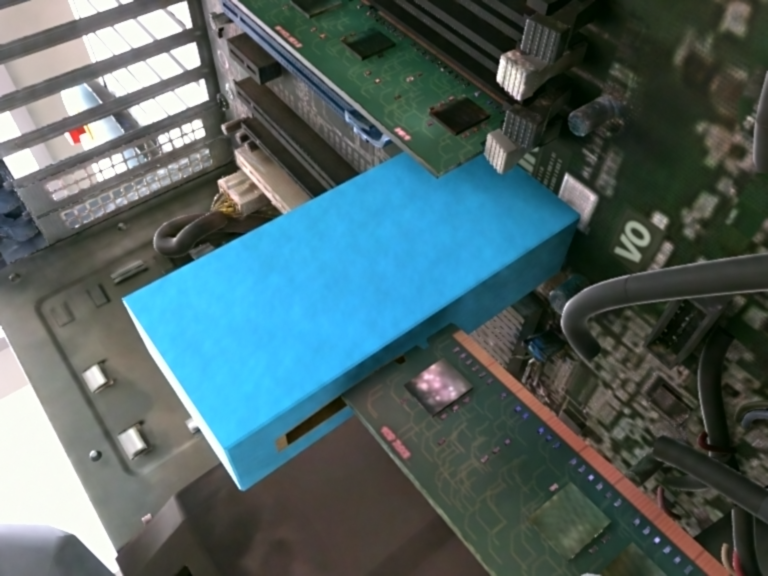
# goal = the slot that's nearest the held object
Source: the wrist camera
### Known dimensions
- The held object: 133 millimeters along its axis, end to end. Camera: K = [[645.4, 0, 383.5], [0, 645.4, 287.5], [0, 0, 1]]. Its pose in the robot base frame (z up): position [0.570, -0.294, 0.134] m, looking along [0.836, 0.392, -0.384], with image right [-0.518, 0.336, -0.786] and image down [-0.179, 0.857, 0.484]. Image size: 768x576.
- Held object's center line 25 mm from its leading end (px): (476, 438)

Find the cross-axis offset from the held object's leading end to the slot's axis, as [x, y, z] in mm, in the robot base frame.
[4.1, 5.8, 11.4]
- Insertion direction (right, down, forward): [-0.62, -0.64, 0.46]
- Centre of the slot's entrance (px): (352, 394)

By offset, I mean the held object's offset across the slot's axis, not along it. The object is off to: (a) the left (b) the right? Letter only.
b
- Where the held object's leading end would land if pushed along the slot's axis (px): (393, 351)
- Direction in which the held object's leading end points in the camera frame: [-0.60, -0.58, 0.56]

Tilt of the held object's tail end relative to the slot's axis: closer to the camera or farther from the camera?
Closer

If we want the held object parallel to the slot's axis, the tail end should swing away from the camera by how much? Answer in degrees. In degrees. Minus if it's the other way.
+7
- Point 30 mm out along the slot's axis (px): (440, 501)

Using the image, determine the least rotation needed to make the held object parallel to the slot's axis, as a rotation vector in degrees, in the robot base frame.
[-1, -1, -7]

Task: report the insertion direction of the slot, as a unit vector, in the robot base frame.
[0.82, -0.58, 0.00]
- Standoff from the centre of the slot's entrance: 2 mm
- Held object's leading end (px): (398, 357)
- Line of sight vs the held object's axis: 61°

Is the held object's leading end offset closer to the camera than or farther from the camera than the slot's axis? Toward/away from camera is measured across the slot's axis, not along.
Closer
